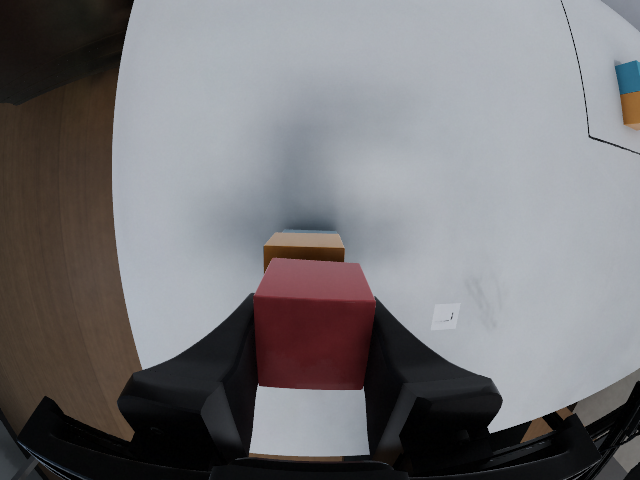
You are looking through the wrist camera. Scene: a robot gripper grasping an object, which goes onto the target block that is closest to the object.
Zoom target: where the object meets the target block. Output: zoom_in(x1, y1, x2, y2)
zoom_in(210, 180, 400, 370)
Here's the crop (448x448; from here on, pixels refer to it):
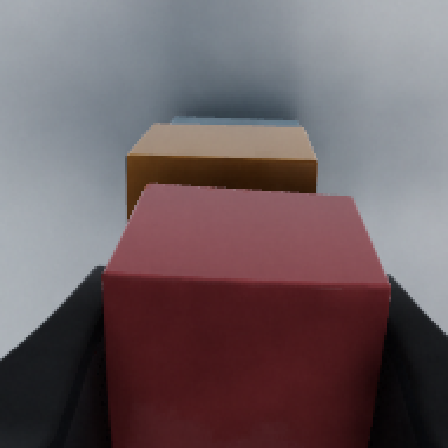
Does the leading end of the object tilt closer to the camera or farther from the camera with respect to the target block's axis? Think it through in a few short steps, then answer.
Leading end at [245, 283]
30 mm back along its center line: [243, 363]
If it were straight, that would be at [243, 355]
The difference has a component of 8.0 px farther from the camera
At about 5.36 px/mm, that's 8.0 / 5.36 = 1.5 mm
Its back end leans asin(1.5 / 30) = 3° that way, so its leading end points closer to the camera
Answer: Closer
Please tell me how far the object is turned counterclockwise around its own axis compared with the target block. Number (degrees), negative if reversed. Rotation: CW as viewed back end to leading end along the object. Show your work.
Across its leading end, its midline runs from [146, 277] to [345, 286]
Matched to the target block, that would run from [146, 279] to [345, 284]
So it's rolled about 1° clockwise
Answer: -1
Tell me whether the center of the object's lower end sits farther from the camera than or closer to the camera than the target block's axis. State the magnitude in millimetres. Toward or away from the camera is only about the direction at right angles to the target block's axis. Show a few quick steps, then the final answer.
Leading end at [245, 283], target block at [219, 249]
Gap along the axis ≈ 10.1 mm
Pushed straight on, it lands at [246, 264]
Its miss has a component of 13.3 px farther from the camera
Scale that way ≈ 4.36 px/mm
Offset = 13.3 / 4.36 = 3.1 mm
Answer: Farther, 3.1 mm
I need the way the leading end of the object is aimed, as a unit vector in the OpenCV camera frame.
[-0.01, -0.24, 0.97]
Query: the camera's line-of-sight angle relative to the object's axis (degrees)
26°
